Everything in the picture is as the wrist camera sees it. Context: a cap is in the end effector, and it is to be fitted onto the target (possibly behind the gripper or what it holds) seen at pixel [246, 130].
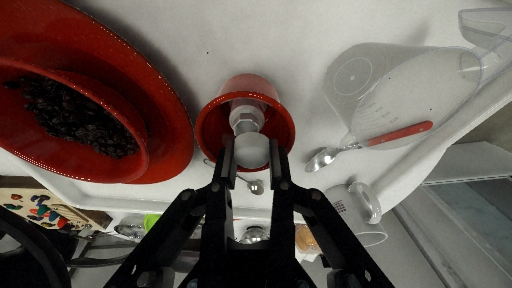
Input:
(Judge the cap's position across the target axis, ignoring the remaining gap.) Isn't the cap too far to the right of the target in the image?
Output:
Yes
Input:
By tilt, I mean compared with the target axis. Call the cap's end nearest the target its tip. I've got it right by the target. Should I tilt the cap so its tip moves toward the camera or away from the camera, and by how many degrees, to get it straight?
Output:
Tip away from the camera, 11°
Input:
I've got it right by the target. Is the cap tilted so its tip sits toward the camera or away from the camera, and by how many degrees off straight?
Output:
Tip toward the camera, 11°
